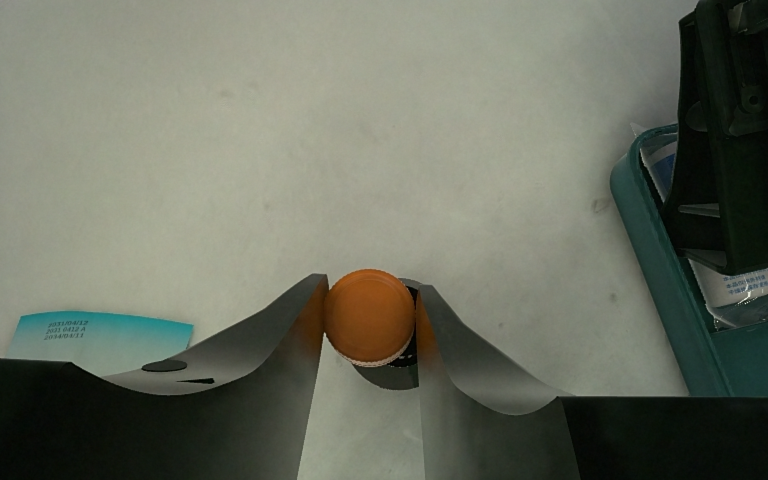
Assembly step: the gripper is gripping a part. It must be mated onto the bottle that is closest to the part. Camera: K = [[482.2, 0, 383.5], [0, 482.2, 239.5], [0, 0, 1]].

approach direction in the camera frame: [0.00, 0.30, 0.95]

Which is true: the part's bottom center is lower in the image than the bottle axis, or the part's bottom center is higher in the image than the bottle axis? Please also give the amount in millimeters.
lower, 0.8 mm
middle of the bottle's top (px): (401,320)
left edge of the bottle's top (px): (365,320)
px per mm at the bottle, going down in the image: 3.0
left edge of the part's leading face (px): (326,321)
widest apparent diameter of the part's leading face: 89 px
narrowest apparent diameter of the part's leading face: 87 px
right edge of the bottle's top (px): (437,320)
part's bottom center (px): (370,321)
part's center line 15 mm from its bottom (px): (368,314)
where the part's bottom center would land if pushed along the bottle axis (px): (370,322)
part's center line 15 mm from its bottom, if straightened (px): (368,314)

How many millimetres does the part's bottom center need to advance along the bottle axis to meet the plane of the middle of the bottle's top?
Hard to tell from nearly end-on: probably 0 to 15 mm. A look from the side would settle it.
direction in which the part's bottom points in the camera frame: [0.01, 0.30, 0.95]
